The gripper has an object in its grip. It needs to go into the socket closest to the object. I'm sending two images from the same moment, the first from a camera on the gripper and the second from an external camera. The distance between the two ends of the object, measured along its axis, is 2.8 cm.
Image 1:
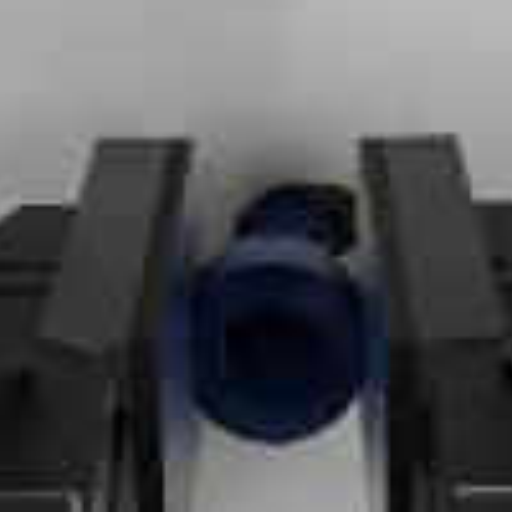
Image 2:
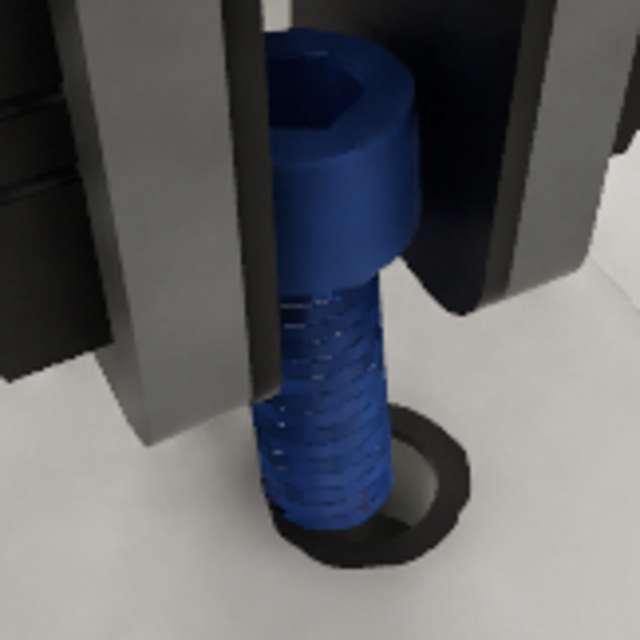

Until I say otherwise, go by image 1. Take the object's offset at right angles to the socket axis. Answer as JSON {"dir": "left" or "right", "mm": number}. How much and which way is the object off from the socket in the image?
{"dir": "left", "mm": 2.3}
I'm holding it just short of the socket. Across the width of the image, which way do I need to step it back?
To the right.
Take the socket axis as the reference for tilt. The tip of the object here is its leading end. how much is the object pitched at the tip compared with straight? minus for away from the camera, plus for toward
-6°
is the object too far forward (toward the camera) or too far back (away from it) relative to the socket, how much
too far forward, 0.8 mm
